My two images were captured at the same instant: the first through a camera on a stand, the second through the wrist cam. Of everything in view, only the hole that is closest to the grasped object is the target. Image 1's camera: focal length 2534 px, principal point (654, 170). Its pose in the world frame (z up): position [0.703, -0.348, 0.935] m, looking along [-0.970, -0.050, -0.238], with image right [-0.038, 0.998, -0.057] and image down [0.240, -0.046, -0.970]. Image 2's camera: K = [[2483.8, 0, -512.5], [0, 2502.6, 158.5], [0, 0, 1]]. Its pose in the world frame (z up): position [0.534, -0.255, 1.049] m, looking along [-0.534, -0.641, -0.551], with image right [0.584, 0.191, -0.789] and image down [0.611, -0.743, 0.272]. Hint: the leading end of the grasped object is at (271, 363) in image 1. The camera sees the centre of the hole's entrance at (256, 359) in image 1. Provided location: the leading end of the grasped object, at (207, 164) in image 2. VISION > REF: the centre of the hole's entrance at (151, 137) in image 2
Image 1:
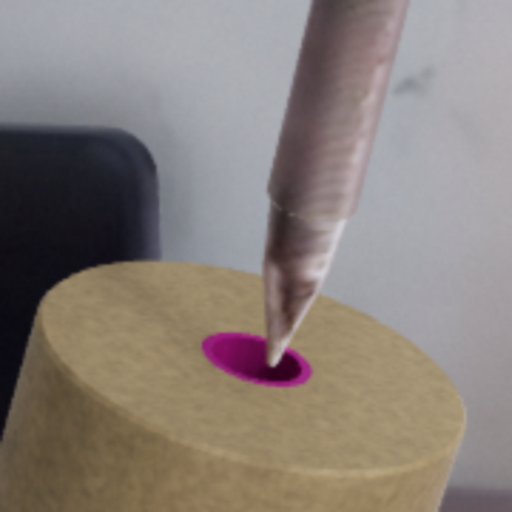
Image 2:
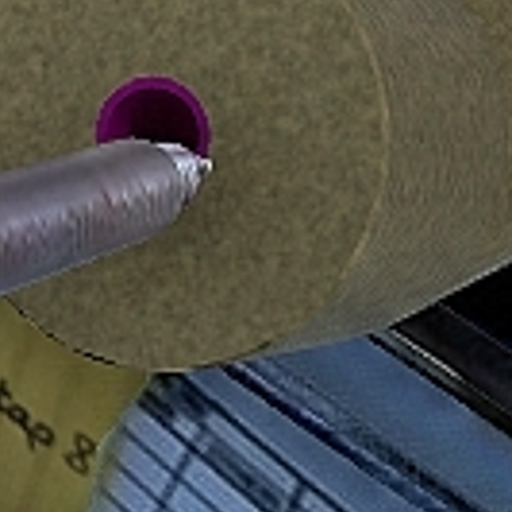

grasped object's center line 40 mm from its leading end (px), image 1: (353, 34)
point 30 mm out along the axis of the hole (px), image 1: (330, 116)
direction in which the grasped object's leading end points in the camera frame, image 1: [-0.27, 0.88, 0.40]
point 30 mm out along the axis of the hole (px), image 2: (22, 139)
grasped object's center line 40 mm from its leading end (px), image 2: (55, 214)
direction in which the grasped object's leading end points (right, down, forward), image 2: [0.57, -0.11, 0.81]
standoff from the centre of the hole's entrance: 3 mm
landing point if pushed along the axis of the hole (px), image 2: (220, 164)
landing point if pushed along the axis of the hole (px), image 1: (263, 391)

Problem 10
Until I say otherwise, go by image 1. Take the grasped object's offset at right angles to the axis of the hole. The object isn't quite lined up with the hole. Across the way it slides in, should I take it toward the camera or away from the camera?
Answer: away

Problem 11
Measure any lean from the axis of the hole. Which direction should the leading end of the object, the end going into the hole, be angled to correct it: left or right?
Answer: left

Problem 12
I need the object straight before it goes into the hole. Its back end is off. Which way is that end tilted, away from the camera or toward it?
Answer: Toward the camera.

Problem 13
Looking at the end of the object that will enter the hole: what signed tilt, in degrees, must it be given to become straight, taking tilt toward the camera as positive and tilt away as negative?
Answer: 6°

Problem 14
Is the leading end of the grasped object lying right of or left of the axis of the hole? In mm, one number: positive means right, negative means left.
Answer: 2

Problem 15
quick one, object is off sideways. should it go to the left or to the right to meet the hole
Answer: to the left
